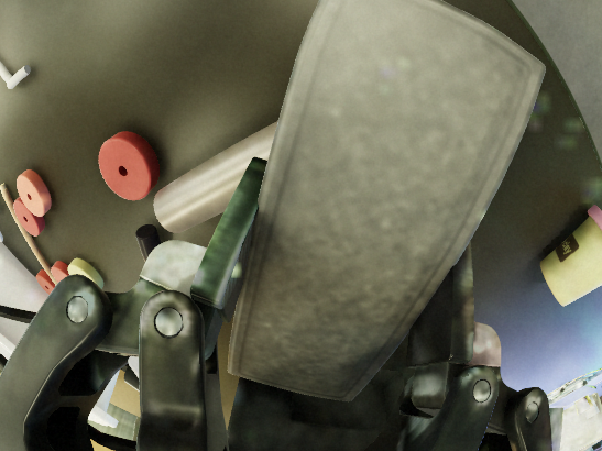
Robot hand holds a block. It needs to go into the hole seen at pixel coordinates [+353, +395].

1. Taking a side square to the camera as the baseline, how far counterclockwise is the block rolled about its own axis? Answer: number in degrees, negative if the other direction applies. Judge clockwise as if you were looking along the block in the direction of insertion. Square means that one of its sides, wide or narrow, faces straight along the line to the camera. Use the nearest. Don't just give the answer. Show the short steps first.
Across its leading end, its midline runs from (235, 346) to (349, 375)
Square to the camera, that would run from (239, 337) to (348, 384)
So it's rolled about 12° counterclockwise
=> 12
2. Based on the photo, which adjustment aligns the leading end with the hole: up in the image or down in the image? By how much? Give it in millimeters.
Down, 9.7 mm
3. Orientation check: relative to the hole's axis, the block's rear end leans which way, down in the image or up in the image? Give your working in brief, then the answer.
Leading end at (293, 363)
50 mm back along its center line: (331, 276)
If it were straight, that would be at (331, 295)
The difference has a component of 20.2 px up in the image
At about 2.56 px/mm, that's 20.2 / 2.56 = 7.9 mm
Its rear end leans asin(7.9 / 50) = 9° that way, so its leading end points down in the image
=> Up
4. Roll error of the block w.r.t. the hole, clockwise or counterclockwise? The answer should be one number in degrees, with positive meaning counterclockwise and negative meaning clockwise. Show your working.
Across its leading end, its midline runs from (235, 346) to (349, 375)
Matched to the hole, that would run from (234, 347) to (349, 373)
So it's rolled about 2° clockwise
=> -2
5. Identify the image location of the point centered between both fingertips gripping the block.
(358, 206)
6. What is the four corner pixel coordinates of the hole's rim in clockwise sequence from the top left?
(297, 354), (402, 371), (408, 430), (288, 421)
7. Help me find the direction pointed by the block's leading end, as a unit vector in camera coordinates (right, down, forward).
[-0.33, 0.87, 0.37]
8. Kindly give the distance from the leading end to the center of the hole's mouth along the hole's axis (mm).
5.4 mm
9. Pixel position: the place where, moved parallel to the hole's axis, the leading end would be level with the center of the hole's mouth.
(290, 367)
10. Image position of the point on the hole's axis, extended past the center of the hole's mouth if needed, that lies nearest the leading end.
(357, 392)
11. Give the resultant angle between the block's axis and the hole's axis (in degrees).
9°
